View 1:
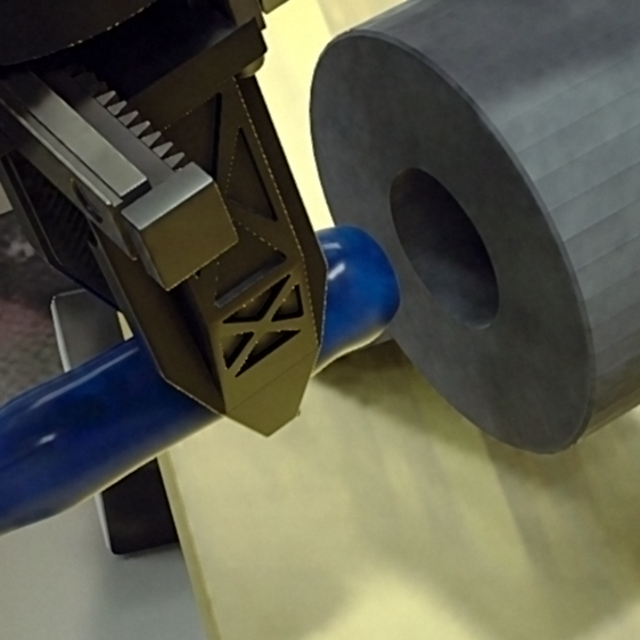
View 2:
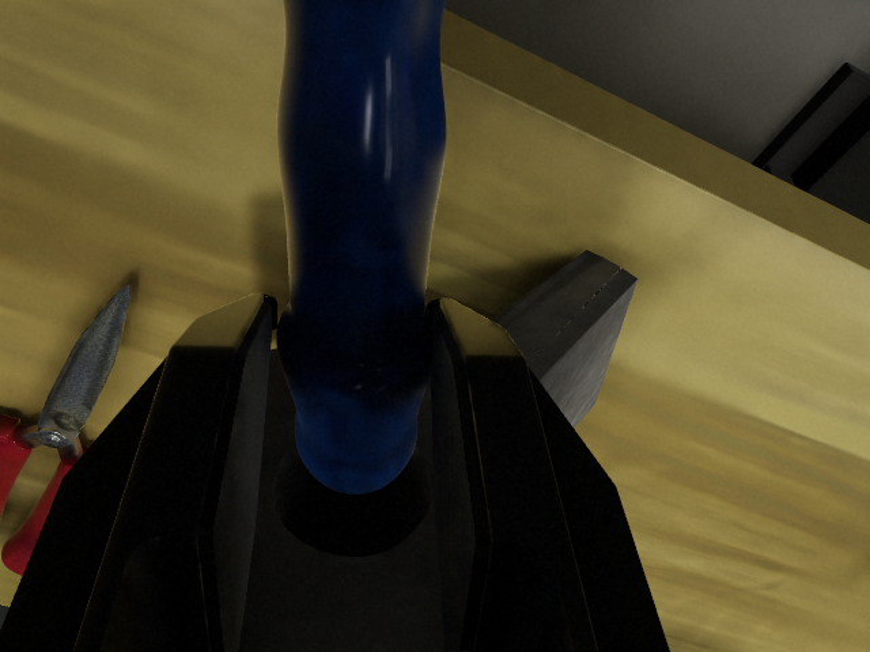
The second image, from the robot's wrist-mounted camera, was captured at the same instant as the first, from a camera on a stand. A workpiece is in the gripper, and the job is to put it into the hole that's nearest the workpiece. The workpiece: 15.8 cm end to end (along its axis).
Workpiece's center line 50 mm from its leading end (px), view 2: (361, 203)
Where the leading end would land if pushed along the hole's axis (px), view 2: (354, 501)
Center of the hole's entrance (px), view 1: (443, 248)
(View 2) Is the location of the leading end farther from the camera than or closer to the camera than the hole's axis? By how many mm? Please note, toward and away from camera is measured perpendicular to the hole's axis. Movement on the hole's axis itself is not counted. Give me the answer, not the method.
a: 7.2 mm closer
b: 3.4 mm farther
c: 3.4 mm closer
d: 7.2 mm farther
c
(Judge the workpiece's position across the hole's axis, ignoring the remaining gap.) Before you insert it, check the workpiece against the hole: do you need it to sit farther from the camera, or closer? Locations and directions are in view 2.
Farther
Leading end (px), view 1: (375, 267)
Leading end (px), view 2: (355, 457)
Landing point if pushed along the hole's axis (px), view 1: (441, 231)
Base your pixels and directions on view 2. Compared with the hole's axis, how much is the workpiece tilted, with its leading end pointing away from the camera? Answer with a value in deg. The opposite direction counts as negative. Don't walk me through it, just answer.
-1
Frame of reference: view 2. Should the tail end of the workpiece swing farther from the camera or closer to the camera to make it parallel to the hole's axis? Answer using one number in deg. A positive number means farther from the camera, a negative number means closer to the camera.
-1
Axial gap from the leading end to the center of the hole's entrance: 12.6 mm
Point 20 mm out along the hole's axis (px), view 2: (354, 412)
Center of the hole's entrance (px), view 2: (353, 484)
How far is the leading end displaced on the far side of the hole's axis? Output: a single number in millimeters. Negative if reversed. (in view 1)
-2.2
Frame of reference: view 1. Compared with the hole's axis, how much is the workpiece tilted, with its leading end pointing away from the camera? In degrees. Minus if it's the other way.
0
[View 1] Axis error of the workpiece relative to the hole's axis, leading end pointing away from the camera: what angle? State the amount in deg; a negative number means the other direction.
0
